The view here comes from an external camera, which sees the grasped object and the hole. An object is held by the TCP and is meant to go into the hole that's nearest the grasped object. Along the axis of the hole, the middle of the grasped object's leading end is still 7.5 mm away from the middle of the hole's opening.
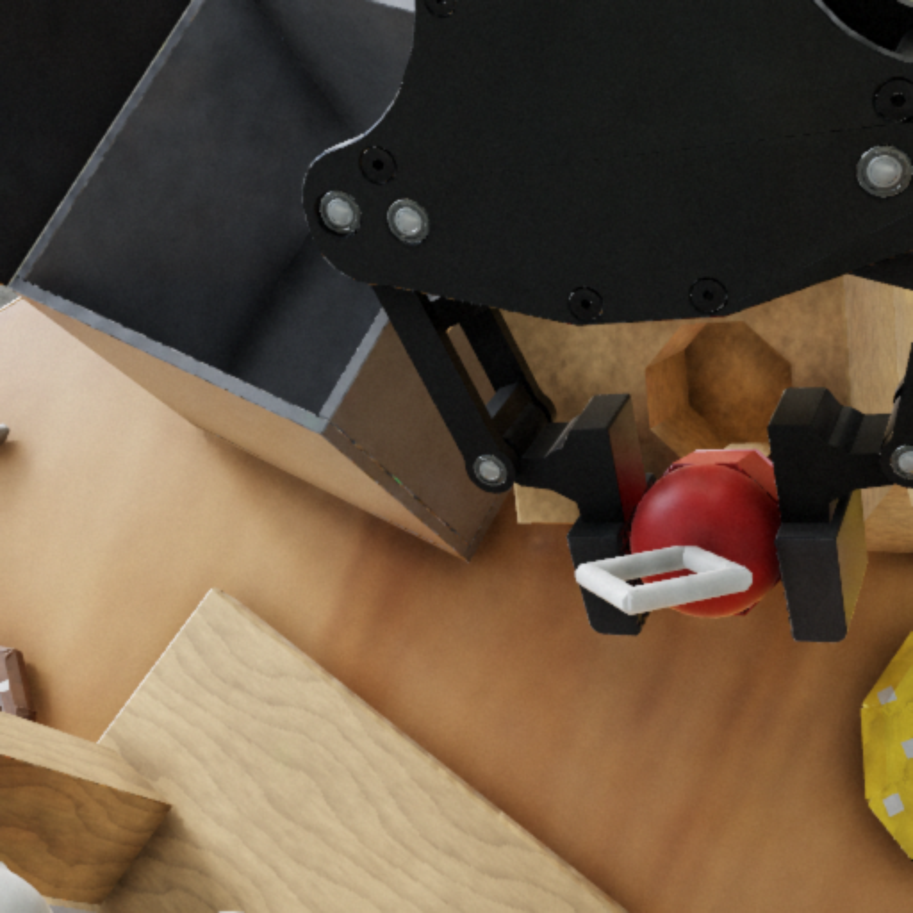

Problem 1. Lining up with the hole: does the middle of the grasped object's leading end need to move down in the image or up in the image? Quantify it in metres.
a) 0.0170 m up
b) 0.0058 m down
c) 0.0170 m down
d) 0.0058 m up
a
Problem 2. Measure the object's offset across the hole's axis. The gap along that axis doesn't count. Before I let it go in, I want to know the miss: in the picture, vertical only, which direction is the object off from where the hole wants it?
Down
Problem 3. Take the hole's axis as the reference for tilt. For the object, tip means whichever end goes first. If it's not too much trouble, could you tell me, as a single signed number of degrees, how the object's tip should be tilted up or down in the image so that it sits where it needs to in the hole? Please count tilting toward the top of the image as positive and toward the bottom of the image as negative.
+4.0°
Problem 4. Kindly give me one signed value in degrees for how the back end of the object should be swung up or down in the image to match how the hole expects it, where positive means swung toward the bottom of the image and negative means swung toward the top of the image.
+4.0°
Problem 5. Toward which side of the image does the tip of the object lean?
Left
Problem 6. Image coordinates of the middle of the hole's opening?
(718, 397)
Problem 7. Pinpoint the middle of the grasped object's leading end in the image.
(731, 521)
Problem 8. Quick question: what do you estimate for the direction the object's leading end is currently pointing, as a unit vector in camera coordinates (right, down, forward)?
[0.43, -0.16, 0.89]
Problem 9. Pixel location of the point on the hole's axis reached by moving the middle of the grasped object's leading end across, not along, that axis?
(703, 406)
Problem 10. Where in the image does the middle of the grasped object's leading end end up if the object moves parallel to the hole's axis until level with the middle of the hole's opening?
(745, 508)
